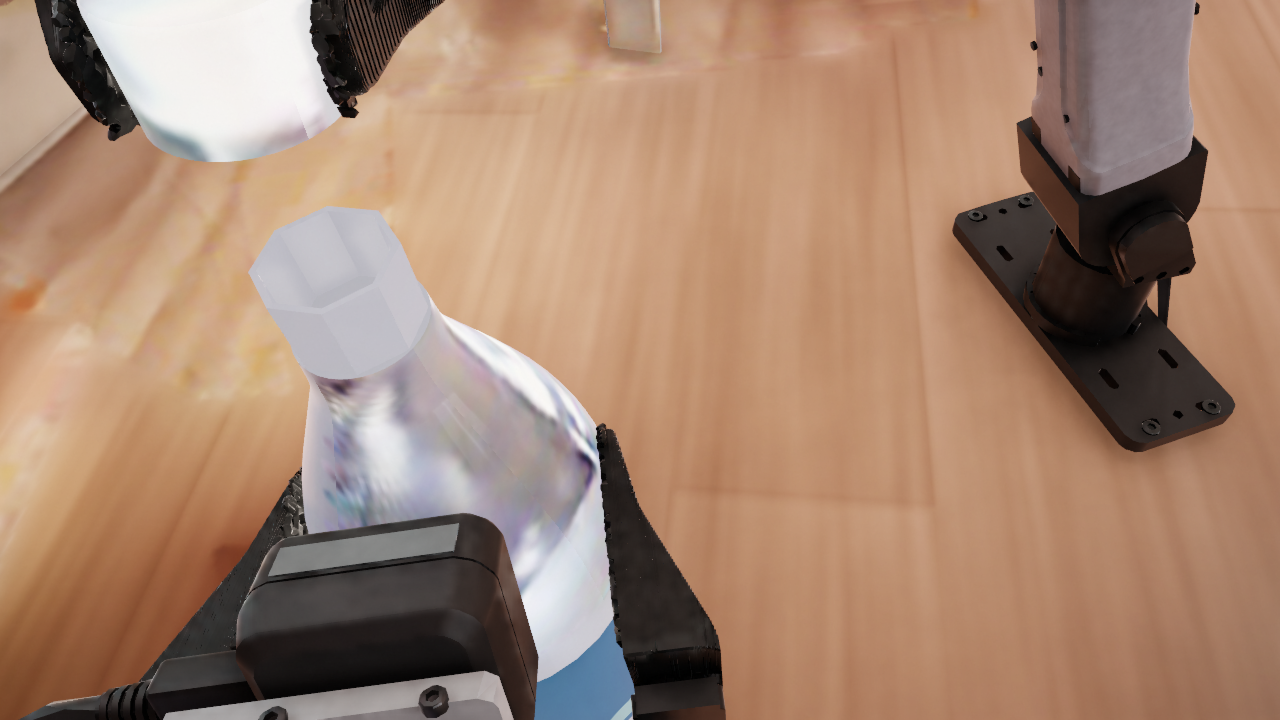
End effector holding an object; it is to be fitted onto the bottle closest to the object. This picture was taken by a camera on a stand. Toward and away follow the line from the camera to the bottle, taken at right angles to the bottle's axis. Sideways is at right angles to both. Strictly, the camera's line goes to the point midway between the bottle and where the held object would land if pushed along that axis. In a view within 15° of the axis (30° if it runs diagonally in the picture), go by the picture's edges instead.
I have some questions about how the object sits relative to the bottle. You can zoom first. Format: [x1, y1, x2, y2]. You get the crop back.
[30, 0, 530, 500]
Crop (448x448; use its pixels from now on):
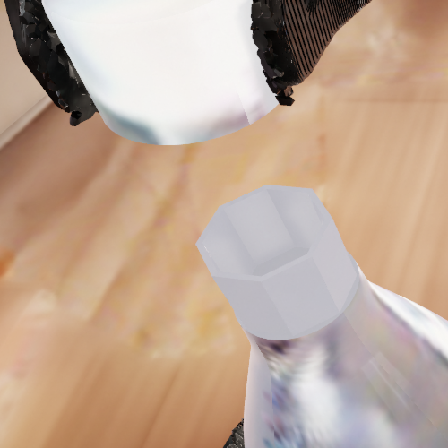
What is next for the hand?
Swing the object's upper end 5° to the left, pivoting on its bottom. Move the object 1.1 mm to the left and 3.1 mm toward the viewer. Then guide it straight on.
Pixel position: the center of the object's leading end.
(199, 91)
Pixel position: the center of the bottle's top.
(265, 230)
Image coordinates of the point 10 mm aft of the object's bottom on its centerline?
(179, 43)
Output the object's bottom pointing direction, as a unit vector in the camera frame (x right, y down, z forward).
[0.02, 0.64, 0.77]
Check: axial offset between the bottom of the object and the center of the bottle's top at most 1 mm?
no
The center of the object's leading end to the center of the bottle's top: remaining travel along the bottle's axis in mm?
34.0 mm
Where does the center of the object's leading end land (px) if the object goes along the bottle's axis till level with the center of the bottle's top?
(265, 220)
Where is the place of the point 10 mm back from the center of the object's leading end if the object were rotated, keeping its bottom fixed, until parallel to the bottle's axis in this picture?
(174, 44)
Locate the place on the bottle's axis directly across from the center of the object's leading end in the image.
(197, 102)
